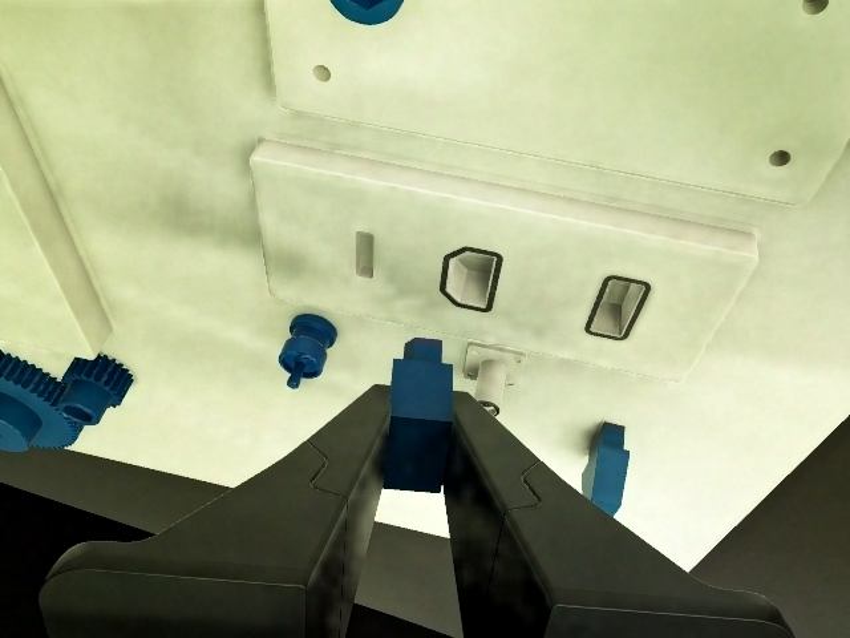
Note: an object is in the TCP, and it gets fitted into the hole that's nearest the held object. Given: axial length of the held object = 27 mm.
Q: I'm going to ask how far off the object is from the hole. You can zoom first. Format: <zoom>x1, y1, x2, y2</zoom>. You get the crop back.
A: <zoom>270, 160, 670, 560</zoom>
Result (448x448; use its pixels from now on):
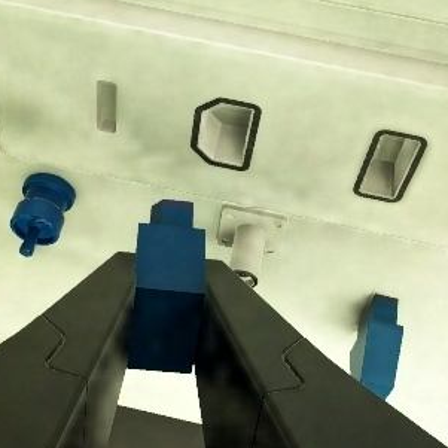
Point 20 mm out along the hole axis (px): [208, 204]
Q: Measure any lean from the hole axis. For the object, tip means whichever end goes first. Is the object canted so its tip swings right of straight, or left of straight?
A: Left
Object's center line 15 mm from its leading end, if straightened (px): [151, 295]
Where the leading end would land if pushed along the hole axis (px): [197, 122]
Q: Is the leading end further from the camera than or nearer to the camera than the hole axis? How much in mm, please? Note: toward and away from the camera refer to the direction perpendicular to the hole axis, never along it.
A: 1.9 mm nearer
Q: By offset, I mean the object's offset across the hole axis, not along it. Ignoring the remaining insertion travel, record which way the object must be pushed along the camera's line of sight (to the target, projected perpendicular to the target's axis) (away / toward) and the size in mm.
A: Away, 1.9 mm
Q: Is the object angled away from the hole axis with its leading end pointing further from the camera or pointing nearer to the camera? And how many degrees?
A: 14.7° further
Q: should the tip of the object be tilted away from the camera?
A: no
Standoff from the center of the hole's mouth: 30.6 mm
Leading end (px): [168, 232]
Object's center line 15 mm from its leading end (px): [166, 285]
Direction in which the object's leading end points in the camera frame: [0.03, -0.61, 0.79]
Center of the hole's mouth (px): [224, 134]
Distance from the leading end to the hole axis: 6.7 mm
